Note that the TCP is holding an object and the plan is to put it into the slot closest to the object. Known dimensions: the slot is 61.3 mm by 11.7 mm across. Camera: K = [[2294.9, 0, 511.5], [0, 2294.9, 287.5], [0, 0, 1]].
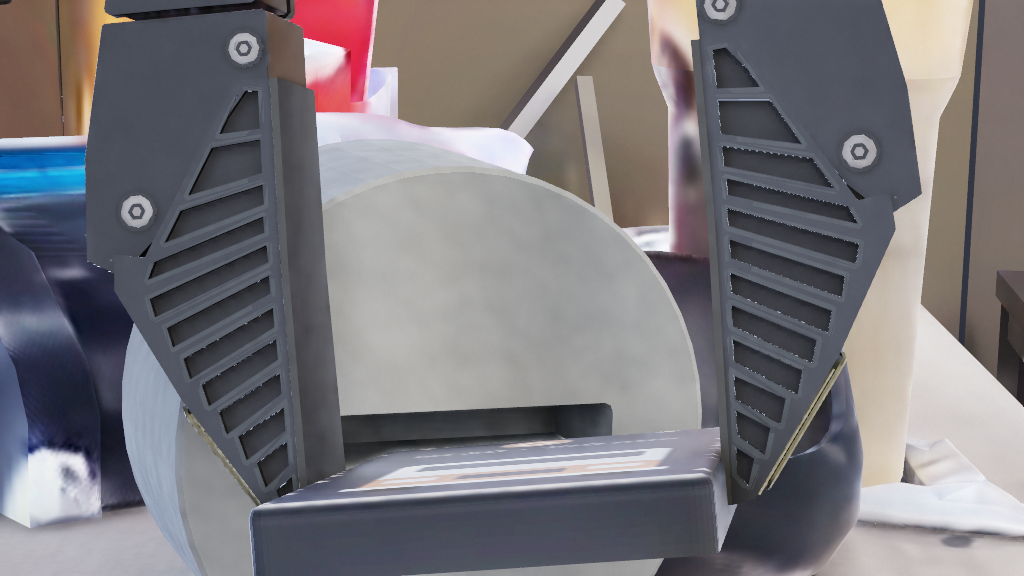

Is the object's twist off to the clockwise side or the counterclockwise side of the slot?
counterclockwise
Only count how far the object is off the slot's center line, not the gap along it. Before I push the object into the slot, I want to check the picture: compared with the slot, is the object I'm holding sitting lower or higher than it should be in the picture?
higher
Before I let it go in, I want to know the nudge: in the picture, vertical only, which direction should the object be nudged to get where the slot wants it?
Down
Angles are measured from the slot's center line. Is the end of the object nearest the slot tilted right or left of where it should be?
right
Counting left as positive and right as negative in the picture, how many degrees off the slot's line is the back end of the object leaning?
28°
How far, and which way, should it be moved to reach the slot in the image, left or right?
11 mm left
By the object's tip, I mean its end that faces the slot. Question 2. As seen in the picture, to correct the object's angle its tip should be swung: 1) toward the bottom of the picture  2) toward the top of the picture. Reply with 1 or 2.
2
